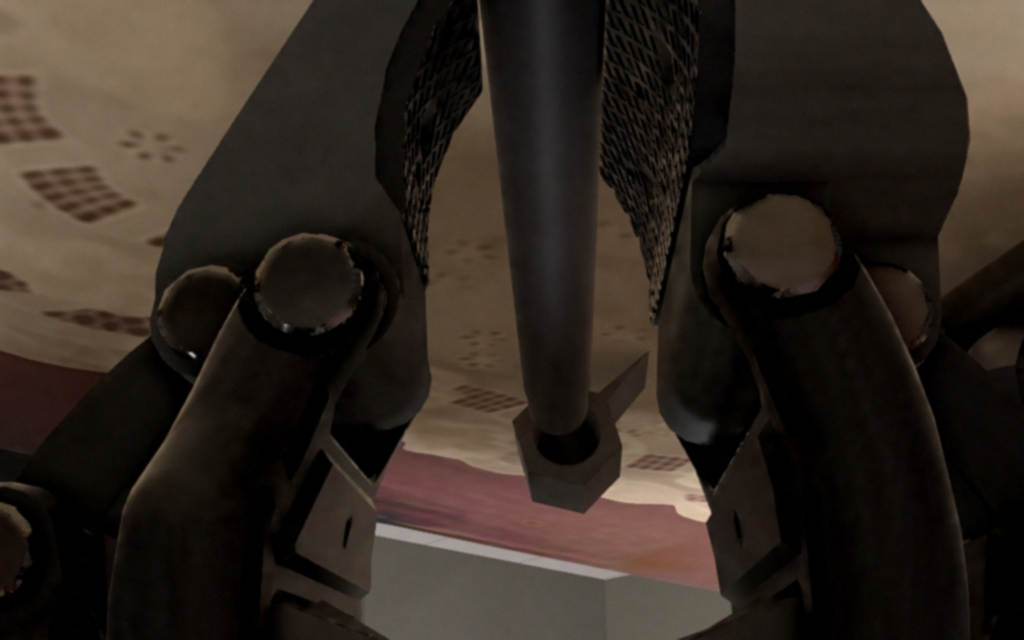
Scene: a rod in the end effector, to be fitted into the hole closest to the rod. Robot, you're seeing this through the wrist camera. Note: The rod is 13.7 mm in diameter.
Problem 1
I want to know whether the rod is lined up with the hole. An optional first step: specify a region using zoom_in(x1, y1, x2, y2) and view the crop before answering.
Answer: zoom_in(450, 290, 730, 570)
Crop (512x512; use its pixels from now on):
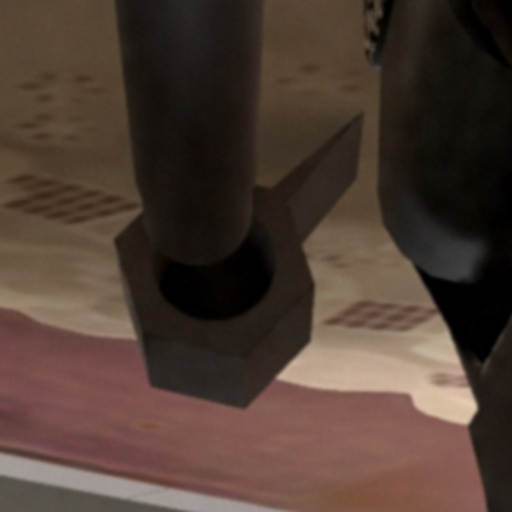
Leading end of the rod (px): (197,215)
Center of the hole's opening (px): (213,260)
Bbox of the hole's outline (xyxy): [152, 202, 275, 320]
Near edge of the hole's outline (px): (217,320)
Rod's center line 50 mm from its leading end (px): (191,54)
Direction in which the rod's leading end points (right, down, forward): [0.05, 0.38, 0.92]
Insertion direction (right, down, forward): [0.06, 0.39, 0.92]
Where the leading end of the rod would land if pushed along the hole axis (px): (202,280)
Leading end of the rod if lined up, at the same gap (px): (209,193)
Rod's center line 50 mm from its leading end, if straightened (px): (184,47)

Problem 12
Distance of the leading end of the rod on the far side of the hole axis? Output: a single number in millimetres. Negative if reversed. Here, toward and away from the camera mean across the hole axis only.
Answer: -2.5

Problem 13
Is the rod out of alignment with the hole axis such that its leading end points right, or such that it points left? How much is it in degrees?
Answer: Left, 1°

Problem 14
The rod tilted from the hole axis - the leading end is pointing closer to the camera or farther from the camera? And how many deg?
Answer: Farther, 1°

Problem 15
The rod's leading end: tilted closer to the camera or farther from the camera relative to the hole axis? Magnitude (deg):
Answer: Farther, 1°
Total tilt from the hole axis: 1°
